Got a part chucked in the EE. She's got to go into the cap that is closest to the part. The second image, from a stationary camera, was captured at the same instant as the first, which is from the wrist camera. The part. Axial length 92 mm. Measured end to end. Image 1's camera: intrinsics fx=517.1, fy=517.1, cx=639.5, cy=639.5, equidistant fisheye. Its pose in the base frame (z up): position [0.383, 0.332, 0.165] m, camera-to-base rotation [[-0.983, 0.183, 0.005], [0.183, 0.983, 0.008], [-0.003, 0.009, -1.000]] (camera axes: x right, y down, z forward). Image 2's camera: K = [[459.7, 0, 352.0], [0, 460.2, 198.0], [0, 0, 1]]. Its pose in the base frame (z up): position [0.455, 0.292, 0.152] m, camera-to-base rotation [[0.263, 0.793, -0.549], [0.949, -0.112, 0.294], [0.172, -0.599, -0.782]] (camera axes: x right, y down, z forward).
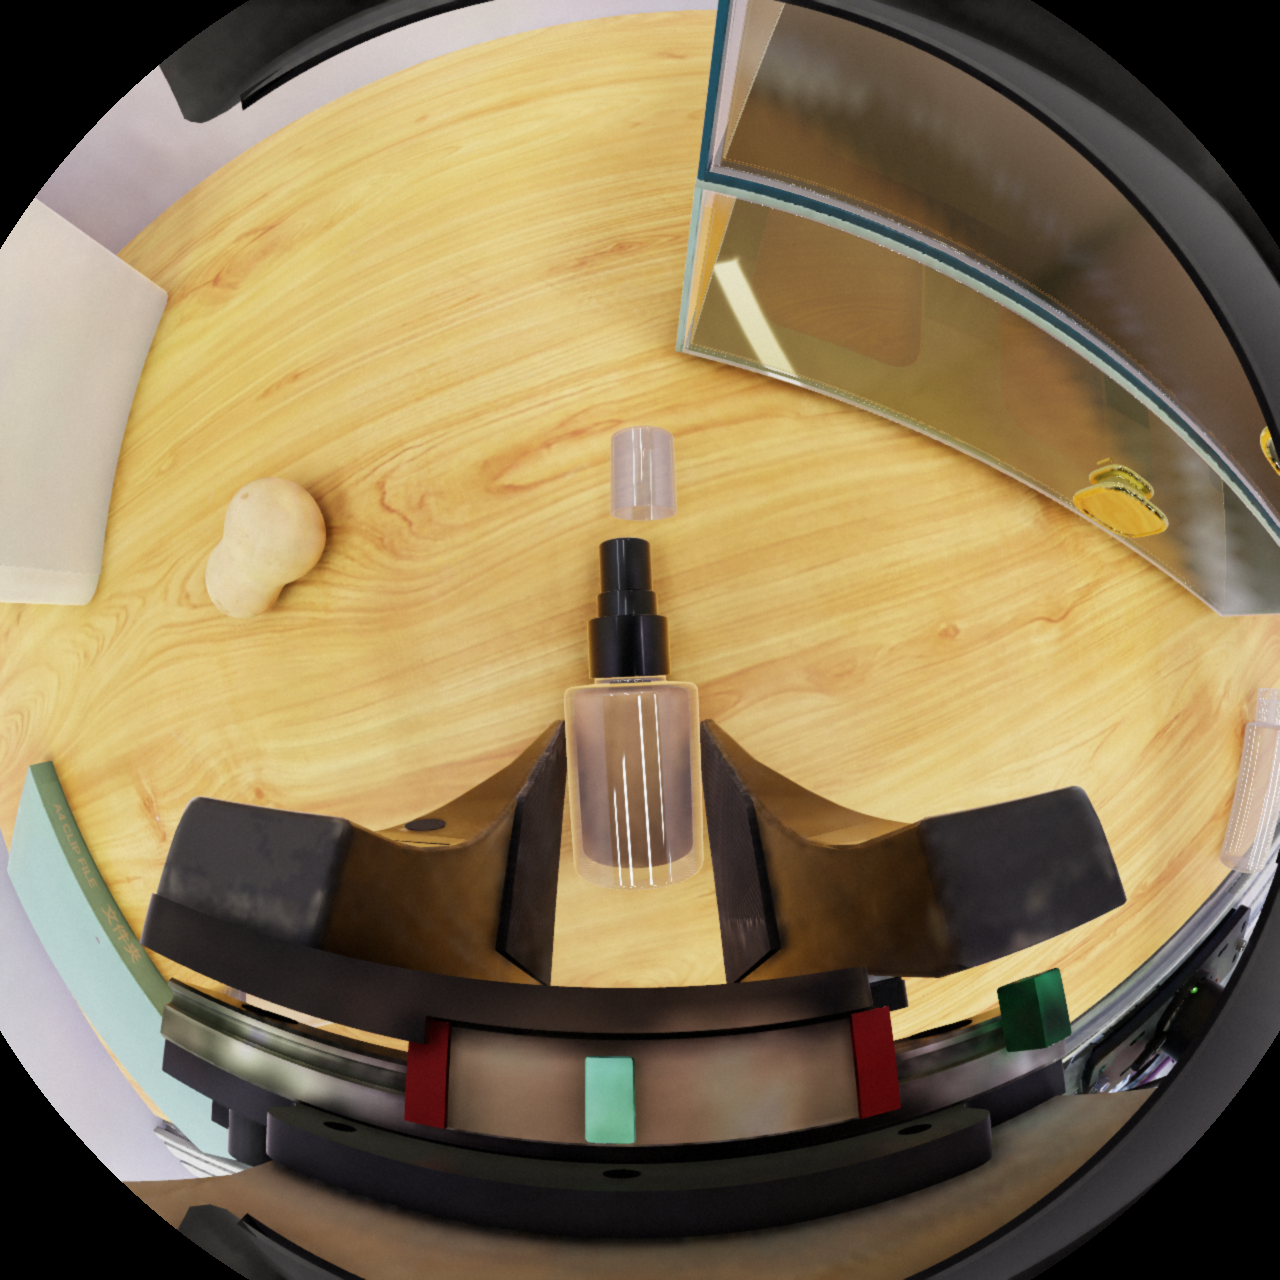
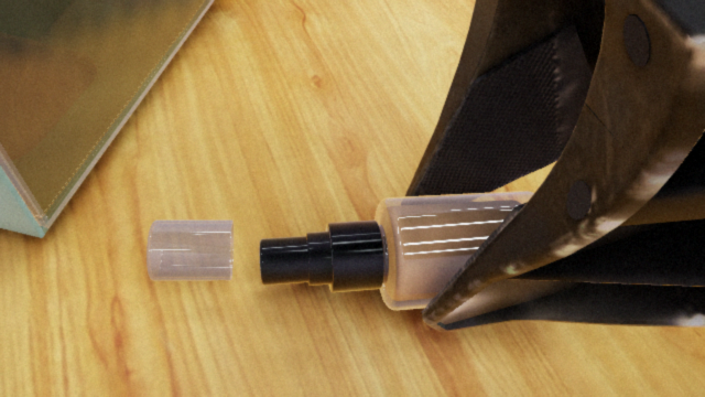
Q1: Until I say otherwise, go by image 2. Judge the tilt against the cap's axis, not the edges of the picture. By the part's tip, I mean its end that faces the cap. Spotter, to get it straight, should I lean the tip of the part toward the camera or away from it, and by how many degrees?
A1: Toward the camera, 3°
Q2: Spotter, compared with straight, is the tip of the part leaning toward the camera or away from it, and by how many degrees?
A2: Away from the camera, 3°
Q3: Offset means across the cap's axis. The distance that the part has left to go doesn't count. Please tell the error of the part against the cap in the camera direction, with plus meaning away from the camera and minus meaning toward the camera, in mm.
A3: -4.5 mm
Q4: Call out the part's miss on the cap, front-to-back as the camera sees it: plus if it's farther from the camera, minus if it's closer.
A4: -4.5 mm
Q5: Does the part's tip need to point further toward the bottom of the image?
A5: No
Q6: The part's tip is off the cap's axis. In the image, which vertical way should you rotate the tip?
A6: Up
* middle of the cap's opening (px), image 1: [643, 513]
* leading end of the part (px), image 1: [624, 543]
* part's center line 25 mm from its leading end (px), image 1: [628, 631]
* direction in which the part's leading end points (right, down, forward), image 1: [-0.04, -1.00, 0.07]
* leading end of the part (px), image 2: [260, 262]
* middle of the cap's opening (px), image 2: [232, 250]
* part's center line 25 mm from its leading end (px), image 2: [339, 256]
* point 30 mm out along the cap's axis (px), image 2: [324, 249]
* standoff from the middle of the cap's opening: 9.1 mm
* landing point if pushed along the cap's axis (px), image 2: [231, 262]
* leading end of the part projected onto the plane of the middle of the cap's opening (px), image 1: [624, 512]
